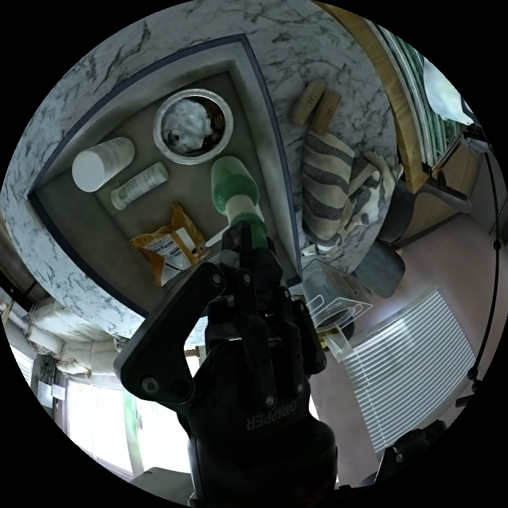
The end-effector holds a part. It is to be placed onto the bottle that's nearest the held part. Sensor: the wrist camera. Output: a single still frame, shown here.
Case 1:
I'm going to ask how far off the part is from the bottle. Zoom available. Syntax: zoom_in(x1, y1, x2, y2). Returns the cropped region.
zoom_in(200, 230, 300, 330)
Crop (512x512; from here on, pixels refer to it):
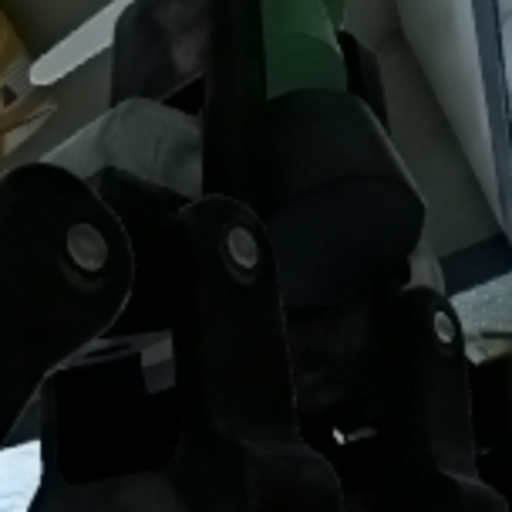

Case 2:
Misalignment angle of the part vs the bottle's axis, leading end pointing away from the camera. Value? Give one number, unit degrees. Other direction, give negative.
0

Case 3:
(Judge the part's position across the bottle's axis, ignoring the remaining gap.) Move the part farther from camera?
No

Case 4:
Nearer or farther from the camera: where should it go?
nearer

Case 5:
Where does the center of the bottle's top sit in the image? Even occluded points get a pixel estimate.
[273, 95]

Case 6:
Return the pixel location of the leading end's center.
[295, 157]

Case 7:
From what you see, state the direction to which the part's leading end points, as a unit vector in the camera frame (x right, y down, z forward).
[-0.28, -0.65, 0.71]

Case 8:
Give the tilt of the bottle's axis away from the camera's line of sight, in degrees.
43°

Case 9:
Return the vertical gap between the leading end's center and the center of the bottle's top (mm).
9.3 mm

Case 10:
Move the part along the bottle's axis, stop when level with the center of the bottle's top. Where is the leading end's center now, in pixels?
[278, 107]

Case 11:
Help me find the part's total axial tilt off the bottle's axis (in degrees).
4°
